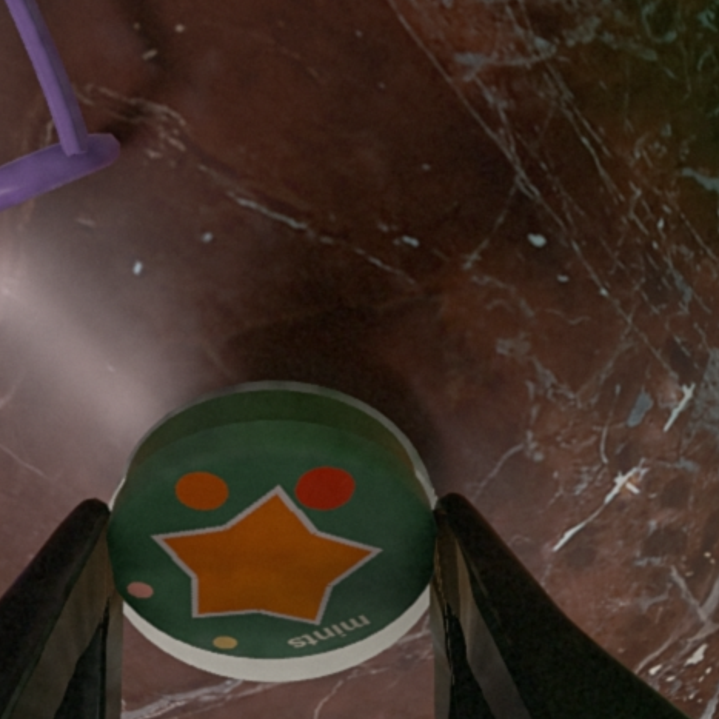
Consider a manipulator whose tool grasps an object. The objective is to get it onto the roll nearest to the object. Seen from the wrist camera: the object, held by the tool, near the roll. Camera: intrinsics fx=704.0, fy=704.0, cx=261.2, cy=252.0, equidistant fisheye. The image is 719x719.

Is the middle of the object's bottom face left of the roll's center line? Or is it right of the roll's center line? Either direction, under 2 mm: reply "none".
none
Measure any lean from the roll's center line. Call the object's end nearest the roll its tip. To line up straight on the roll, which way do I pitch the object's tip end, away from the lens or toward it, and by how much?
Away from the lens, 12°
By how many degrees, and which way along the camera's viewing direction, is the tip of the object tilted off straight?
12° toward the camera
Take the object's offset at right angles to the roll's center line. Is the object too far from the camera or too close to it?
Too close to the camera, by 30.9 mm.
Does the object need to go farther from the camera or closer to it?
Farther from the camera, by 30.9 mm.
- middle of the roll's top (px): (273, 566)
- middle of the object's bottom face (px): (271, 502)
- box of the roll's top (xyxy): [102, 412, 446, 682]
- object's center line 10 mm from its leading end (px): (271, 549)
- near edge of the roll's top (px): (274, 411)
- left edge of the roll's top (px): (100, 560)
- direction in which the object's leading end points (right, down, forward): [0.00, -0.42, 0.91]
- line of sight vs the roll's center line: 38°
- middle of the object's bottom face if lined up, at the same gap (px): (273, 641)
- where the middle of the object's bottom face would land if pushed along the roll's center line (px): (271, 436)
